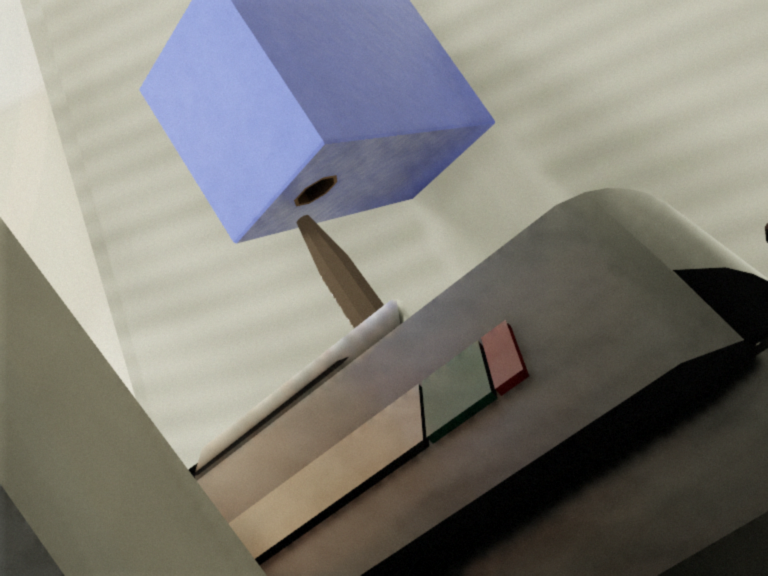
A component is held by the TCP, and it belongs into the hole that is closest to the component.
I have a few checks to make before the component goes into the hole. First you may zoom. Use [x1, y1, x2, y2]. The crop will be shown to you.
[160, 110, 410, 360]
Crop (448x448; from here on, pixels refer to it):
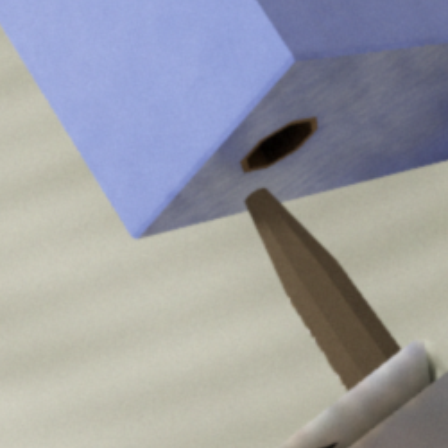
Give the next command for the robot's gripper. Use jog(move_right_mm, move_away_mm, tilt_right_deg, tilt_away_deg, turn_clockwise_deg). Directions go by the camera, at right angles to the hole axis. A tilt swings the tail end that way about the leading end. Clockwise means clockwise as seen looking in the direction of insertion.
jog(5.3, -0.5, -2, 5, 0)
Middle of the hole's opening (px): [279, 145]
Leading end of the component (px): [254, 194]
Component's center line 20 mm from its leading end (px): [353, 340]
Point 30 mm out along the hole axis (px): [427, 373]
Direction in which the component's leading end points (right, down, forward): [-0.55, -0.80, 0.24]
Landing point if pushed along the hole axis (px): [240, 172]
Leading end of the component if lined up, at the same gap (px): [294, 167]
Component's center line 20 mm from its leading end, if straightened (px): [351, 346]
